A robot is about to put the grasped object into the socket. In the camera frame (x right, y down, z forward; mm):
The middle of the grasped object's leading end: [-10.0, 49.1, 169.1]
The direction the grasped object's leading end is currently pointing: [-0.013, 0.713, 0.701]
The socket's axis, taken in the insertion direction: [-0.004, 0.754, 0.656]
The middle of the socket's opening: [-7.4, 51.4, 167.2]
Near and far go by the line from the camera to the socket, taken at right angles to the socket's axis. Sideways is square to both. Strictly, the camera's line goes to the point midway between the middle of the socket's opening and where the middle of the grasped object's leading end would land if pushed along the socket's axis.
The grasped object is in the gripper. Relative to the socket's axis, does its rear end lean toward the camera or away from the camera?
toward
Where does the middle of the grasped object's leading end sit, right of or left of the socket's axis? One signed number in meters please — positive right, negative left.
-0.0023
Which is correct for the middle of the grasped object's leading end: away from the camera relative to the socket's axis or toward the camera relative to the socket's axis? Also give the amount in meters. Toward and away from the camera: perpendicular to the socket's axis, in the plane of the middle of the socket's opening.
away, 0.0032 m
